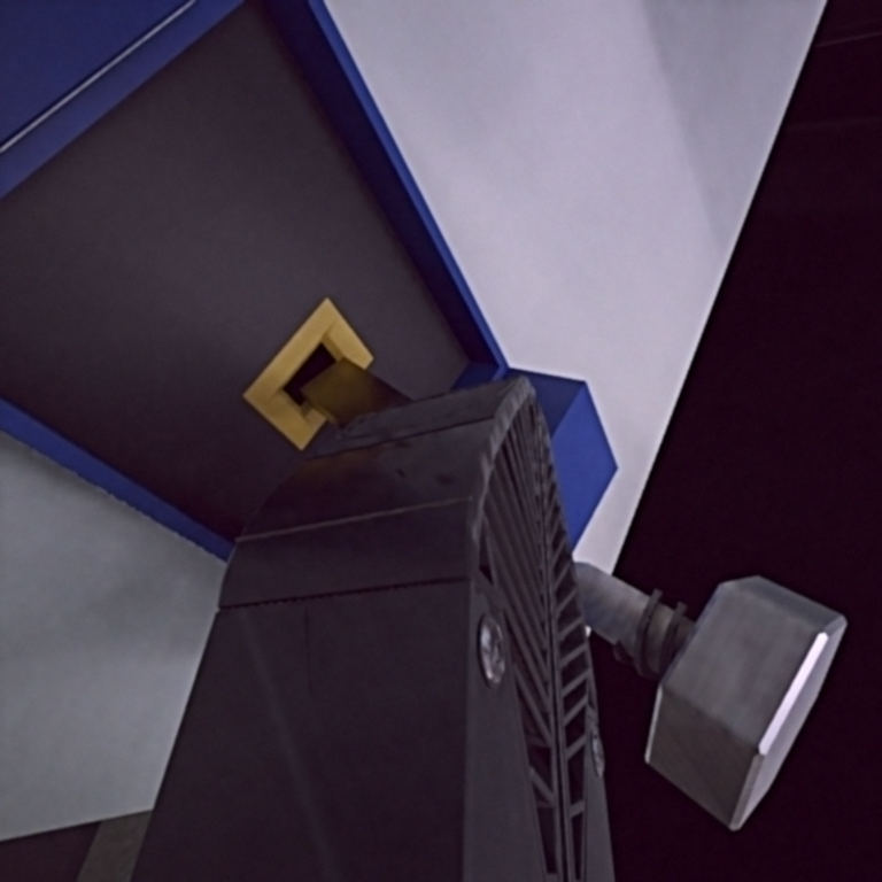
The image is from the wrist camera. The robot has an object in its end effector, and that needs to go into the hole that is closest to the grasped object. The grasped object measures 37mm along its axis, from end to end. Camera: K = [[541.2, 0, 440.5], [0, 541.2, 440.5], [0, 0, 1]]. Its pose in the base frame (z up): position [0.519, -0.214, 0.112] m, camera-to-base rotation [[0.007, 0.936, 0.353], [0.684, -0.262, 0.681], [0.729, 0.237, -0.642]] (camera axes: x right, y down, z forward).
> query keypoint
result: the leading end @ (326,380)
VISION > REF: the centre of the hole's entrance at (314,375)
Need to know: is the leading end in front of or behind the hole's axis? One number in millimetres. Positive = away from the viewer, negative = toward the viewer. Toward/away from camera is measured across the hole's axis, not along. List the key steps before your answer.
Leading end at (326,380), hole at (314,375)
Gap along the axis ≈ 1.4 mm
Pushed straight in, it lands at (322,379)
Its miss has a component of 8.8 px away from the viewer
Scale that way ≈ 4.11 px/mm
Offset = 8.8 / 4.11 = 2.1 mm
Answer: 2.1

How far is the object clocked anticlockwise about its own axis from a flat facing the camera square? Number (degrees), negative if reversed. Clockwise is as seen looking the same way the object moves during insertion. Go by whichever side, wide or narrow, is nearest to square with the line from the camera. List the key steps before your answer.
Across its leading end, its midline runs from (304,397) to (348,364)
Square to the camera, that would run from (310,403) to (342,357)
So it's rolled about 21° clockwise
Answer: -21

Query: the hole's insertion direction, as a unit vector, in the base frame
[0.00, 0.00, -1.00]

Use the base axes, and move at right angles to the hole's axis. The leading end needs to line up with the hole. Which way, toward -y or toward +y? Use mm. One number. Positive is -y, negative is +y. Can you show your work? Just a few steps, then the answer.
Move toward the bottom of the picture ≈ -0.4 mm, along [0.92, -0.40, 0.00]
Move away from the viewer ≈ -2.1 mm, along [0.40, 0.92, 0.00]
y: -0.4 × -0.4 + -2.1 × 0.92 = -1.8 mm
Answer: 1.8

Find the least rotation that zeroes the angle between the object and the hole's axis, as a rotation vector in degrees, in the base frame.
[-8, -8, 0]

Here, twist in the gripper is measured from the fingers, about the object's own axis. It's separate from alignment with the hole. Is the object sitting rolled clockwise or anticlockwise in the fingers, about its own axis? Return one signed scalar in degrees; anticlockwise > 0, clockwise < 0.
-8

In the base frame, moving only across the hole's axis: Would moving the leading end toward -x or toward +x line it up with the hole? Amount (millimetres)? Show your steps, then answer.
Move toward the bottom of the picture ≈ -0.4 mm, along [0.92, -0.40, 0.00]
Move away from the viewer ≈ -2.1 mm, along [0.40, 0.92, 0.00]
x: -0.4 × 0.92 + -2.1 × 0.4 = -1.2 mm
Answer: 1.2 mm -x

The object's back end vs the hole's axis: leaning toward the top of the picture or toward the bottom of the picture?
Down

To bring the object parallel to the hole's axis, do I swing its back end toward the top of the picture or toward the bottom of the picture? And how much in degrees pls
11 deg up

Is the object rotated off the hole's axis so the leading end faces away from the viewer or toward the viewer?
Away

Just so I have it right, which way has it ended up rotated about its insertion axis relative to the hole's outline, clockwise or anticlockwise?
Clockwise

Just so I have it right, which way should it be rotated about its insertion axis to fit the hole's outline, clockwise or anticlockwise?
Anticlockwise
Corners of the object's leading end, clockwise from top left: (299,389), (344,356), (353,372), (309,405)
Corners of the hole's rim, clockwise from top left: (325,335), (346,361), (303,415), (279,390)
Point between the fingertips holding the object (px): (462,415)
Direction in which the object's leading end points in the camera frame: [-0.62, -0.40, 0.68]
